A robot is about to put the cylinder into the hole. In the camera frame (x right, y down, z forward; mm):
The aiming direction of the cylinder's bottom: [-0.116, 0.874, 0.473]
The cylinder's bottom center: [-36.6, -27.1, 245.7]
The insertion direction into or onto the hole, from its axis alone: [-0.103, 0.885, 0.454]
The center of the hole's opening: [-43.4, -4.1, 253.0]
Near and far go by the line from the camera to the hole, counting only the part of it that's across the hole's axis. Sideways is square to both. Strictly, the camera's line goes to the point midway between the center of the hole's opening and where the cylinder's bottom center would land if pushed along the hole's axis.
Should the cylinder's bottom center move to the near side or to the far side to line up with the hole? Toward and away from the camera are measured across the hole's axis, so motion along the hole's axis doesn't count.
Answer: Near side
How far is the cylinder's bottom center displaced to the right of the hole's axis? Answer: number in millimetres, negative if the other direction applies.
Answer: 5
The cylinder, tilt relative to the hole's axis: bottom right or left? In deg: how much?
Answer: Left, 0.6°
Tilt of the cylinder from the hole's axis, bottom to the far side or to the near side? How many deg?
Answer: Far side, 1.4°
